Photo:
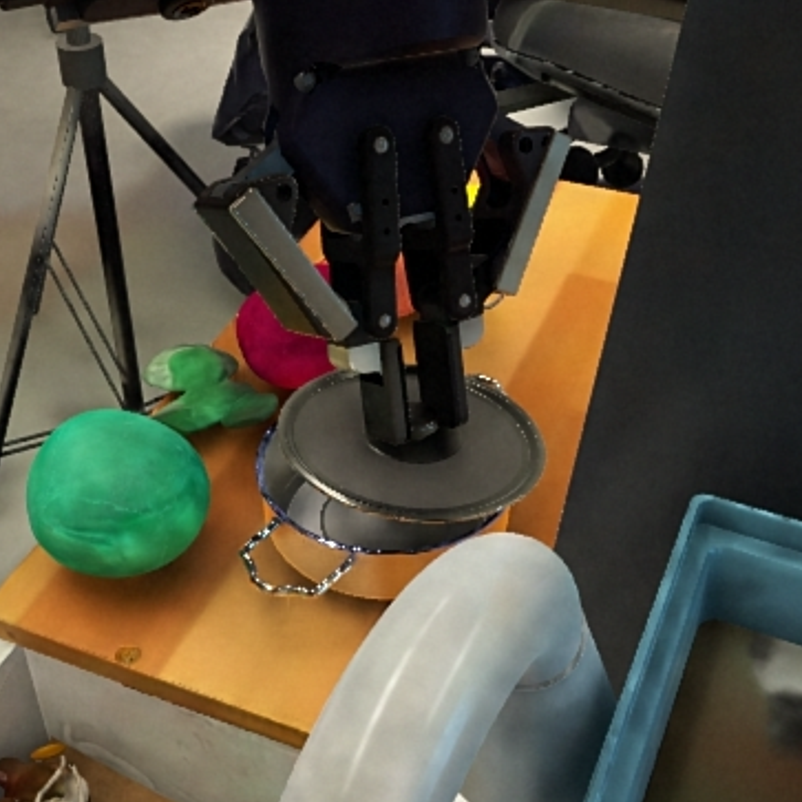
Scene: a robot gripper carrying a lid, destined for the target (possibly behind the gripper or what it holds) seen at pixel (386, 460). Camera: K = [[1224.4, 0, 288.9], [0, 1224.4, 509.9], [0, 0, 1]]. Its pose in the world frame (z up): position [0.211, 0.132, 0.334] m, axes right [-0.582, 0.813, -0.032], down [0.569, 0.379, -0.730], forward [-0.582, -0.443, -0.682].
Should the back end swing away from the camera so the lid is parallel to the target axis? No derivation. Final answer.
no
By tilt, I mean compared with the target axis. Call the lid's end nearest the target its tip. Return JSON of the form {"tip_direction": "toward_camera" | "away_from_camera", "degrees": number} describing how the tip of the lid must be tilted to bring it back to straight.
{"tip_direction": "away_from_camera", "degrees": 4.7}
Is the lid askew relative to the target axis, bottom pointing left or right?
left
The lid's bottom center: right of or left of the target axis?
right
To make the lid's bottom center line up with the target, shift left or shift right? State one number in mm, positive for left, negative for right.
+8.5
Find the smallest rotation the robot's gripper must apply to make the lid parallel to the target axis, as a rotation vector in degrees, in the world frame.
[2, 7, 0]
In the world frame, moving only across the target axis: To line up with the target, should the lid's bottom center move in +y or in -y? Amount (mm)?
8.0 mm -y
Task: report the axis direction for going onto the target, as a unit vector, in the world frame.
[0.00, 0.00, -1.00]
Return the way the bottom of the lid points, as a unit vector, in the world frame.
[0.11, -0.04, -0.99]
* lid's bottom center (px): (410, 440)
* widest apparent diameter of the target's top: 265 px
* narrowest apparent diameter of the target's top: 173 px
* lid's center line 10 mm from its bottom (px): (414, 418)
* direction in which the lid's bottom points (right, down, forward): [-0.06, 0.78, 0.63]
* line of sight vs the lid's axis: 55.1 degrees
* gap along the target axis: 11.5 mm
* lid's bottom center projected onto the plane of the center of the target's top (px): (409, 464)
